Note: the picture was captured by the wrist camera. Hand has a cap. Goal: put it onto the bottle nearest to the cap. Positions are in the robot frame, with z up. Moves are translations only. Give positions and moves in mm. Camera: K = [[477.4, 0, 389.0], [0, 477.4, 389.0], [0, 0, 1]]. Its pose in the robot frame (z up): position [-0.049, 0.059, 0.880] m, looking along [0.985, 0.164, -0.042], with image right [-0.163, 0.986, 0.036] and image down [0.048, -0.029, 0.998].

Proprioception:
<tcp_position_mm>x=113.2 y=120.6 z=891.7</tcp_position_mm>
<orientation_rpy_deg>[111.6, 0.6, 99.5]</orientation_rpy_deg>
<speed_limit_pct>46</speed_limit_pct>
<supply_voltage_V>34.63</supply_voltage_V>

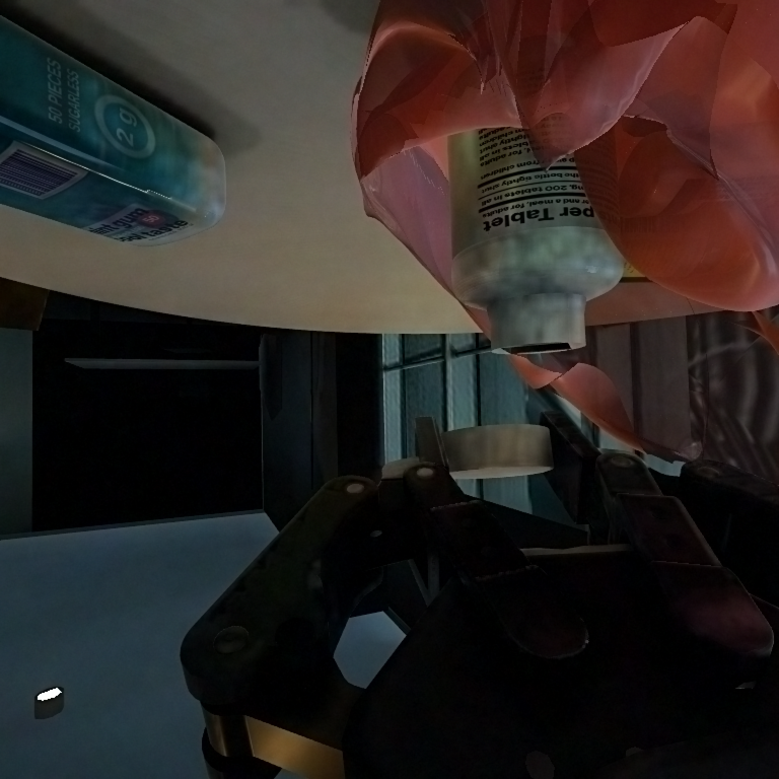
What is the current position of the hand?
x=113.2 y=120.6 z=891.7

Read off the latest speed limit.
46%
